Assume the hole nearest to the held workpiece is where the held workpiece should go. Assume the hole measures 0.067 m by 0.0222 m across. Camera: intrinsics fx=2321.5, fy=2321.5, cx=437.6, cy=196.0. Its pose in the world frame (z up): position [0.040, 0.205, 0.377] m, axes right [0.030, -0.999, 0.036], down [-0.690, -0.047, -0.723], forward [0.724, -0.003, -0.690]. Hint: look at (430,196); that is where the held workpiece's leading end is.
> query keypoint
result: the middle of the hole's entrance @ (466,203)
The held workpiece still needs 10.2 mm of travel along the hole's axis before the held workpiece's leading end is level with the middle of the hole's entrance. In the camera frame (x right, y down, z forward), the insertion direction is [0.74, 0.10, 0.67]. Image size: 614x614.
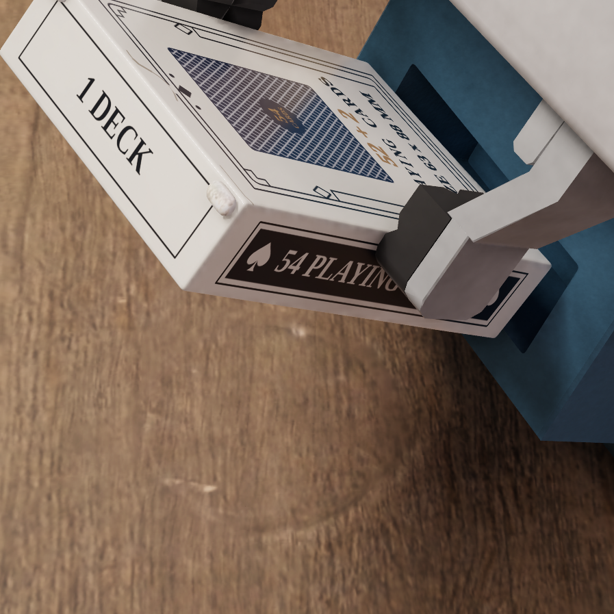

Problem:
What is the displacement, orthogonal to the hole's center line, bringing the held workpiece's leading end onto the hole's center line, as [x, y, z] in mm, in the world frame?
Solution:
[0.0, 0.4, -0.6]
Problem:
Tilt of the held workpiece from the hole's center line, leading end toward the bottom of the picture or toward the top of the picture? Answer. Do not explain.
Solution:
Down
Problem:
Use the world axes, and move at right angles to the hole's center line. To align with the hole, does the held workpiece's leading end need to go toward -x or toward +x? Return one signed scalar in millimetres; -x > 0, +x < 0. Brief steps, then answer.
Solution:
Move toward the bottom of the picture ≈ 0.4 mm, along [-0.69, 0.08, -0.72]
Move away from the viewer ≈ 0.6 mm, along [0.58, 0.66, -0.48]
x: 0.4 × -0.69 + 0.6 × 0.58 = 0.1 mm
Final answer: -0.1
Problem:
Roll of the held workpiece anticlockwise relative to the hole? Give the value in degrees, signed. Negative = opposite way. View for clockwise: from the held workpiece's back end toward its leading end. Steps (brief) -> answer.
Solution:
Across its leading end, its midline runs from (402,232) to (458,160)
Matched to the hole, that would run from (403,233) to (458,159)
So it's rolled about 0°
Final answer: 0
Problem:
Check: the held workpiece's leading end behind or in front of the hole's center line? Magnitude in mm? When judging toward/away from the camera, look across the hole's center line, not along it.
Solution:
In front, 0.6 mm
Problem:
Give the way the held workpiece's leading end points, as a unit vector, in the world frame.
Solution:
[0.50, -0.59, -0.63]
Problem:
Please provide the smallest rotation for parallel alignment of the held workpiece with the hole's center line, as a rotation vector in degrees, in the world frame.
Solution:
[-10, -1, -7]
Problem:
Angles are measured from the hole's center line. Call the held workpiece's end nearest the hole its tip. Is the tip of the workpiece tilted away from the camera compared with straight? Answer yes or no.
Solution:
yes
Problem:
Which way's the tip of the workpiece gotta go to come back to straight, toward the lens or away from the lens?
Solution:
Toward
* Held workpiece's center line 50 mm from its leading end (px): (267,159)
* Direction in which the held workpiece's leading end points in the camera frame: [0.58, 0.13, 0.80]
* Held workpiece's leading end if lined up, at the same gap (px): (428,198)
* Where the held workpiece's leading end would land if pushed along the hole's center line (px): (468,201)
